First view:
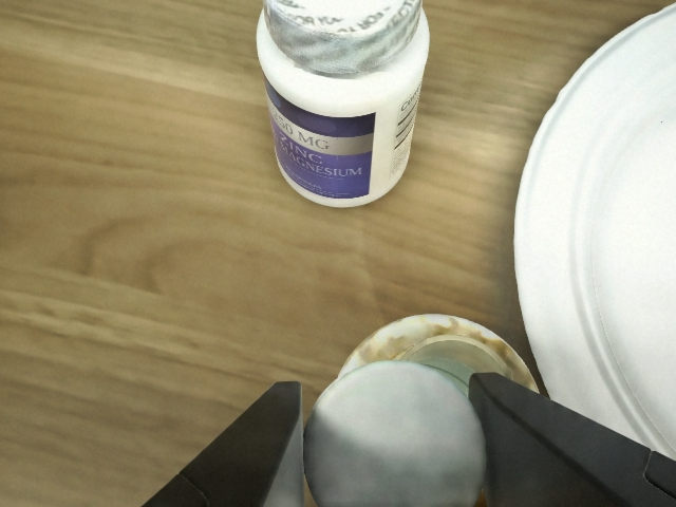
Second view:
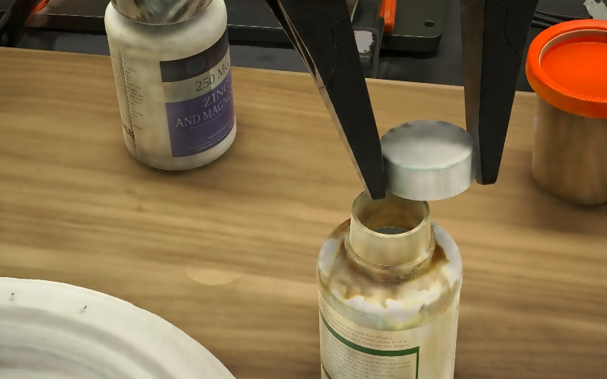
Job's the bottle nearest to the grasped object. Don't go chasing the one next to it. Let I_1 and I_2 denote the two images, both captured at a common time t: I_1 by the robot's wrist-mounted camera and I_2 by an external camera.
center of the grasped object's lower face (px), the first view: [388, 449]

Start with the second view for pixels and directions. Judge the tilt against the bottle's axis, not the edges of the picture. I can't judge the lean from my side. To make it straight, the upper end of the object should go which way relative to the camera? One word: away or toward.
toward
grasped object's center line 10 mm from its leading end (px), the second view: [426, 144]
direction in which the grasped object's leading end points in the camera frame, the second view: [0.07, 0.83, 0.55]
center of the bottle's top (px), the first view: [453, 396]
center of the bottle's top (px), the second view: [390, 209]
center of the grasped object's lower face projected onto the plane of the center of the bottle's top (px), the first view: [387, 451]
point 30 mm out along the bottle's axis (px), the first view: [489, 353]
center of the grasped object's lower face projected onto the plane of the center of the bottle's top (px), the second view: [426, 184]
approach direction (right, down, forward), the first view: [0.01, 0.38, 0.93]

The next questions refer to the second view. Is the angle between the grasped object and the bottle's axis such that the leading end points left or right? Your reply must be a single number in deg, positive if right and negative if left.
+3

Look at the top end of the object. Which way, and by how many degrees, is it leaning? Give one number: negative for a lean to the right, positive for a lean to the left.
+3°
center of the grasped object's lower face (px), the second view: [426, 175]

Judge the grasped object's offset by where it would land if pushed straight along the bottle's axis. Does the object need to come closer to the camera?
Yes.

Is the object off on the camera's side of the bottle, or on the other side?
the other side

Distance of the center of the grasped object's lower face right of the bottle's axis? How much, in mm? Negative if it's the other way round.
+10
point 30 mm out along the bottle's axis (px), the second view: [392, 126]
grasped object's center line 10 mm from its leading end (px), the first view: [394, 453]
